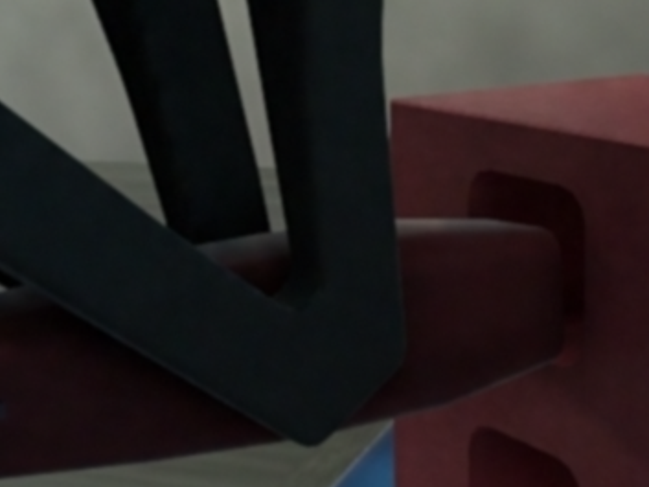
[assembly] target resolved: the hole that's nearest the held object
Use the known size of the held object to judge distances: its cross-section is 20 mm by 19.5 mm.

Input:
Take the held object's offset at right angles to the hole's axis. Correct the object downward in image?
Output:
No
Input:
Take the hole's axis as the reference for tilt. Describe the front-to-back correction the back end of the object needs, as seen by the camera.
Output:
Leaning away from the camera
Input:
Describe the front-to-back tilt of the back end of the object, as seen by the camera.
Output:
Leaning toward the camera
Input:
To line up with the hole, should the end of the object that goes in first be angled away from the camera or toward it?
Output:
toward
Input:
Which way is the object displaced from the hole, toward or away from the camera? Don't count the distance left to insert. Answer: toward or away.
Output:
toward
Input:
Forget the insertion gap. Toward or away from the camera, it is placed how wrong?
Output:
Too much toward the camera
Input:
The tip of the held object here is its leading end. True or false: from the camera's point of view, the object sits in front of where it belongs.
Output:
True
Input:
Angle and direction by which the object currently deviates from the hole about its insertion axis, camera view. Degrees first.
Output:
4° counterclockwise
